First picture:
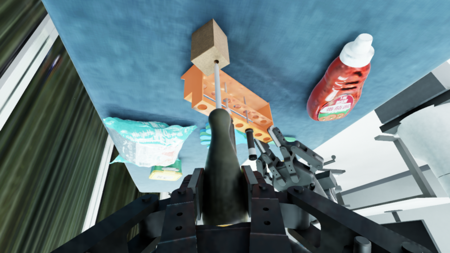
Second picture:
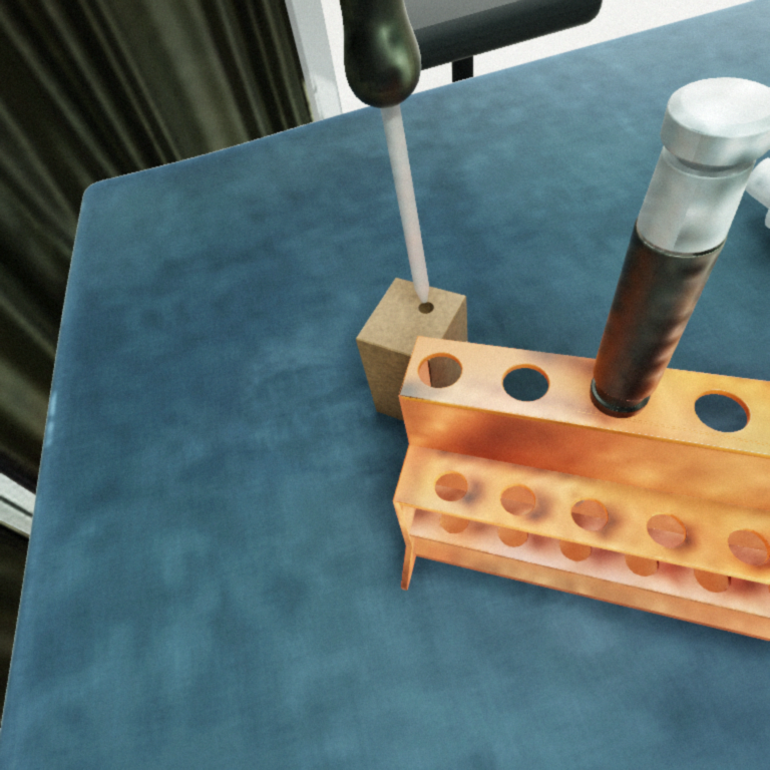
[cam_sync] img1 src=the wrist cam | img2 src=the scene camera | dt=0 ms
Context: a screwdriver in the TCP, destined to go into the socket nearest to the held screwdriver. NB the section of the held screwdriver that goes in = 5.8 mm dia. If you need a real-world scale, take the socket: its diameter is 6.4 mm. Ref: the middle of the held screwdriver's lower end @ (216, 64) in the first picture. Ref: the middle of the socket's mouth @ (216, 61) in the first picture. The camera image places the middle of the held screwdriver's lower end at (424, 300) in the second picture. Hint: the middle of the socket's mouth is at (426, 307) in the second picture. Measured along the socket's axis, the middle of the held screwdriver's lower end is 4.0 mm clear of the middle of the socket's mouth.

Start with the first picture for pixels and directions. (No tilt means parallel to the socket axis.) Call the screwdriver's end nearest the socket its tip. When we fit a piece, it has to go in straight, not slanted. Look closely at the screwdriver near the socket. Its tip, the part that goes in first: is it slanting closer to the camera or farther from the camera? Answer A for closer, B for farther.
B
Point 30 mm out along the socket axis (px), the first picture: (217, 79)
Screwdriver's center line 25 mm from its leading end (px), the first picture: (216, 77)
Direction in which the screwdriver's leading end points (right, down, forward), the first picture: [-0.06, -0.80, 0.60]
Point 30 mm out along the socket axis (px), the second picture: (419, 250)
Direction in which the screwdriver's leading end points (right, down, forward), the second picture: [0.19, 0.63, 0.75]
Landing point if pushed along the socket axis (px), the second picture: (425, 307)
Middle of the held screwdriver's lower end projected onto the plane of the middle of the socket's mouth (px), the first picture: (216, 61)
